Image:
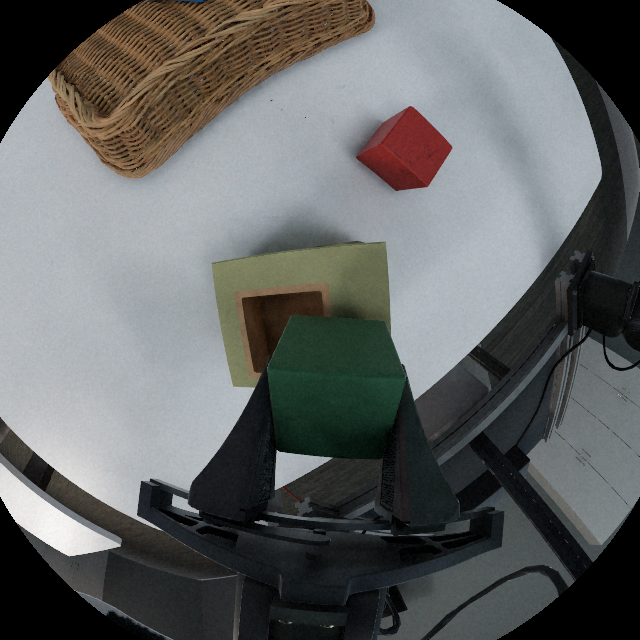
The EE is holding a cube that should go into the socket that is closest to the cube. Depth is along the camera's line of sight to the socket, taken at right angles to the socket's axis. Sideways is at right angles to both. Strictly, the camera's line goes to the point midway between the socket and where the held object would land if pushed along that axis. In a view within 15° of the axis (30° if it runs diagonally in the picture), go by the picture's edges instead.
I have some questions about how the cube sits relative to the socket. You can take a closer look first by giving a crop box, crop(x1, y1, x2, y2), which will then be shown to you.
crop(190, 150, 540, 500)
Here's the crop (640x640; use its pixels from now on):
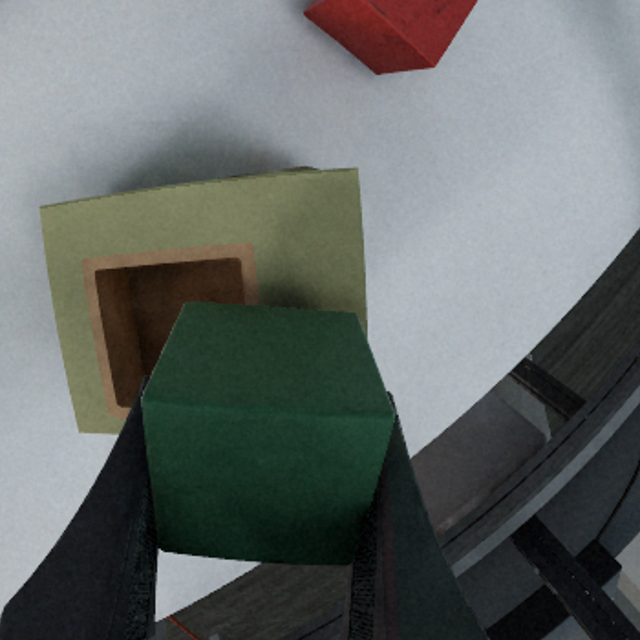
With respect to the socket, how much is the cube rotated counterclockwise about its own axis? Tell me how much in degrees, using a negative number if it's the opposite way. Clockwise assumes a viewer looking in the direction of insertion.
-9
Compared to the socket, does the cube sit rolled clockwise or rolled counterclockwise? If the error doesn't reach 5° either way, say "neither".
clockwise
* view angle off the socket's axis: 24°
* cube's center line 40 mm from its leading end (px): (259, 469)
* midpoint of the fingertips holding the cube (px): (266, 399)
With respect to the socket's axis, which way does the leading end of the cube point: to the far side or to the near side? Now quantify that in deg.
near side, 7°
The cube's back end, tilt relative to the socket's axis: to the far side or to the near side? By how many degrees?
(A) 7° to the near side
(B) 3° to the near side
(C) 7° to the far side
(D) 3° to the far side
C
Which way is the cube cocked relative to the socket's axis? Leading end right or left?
left
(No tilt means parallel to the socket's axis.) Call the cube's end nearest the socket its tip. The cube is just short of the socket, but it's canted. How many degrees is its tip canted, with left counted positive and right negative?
+8°
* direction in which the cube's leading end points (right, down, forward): [0.09, -0.39, 0.91]
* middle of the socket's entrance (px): (173, 338)
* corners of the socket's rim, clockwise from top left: (93, 270), (241, 256), (255, 406), (116, 407)
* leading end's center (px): (266, 380)
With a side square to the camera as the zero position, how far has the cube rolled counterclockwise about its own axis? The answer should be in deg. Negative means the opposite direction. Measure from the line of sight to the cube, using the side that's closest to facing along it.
0
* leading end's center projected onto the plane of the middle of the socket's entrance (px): (269, 367)
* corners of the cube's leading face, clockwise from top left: (184, 299), (358, 310), (335, 446), (187, 435)
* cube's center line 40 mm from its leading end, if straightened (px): (248, 444)
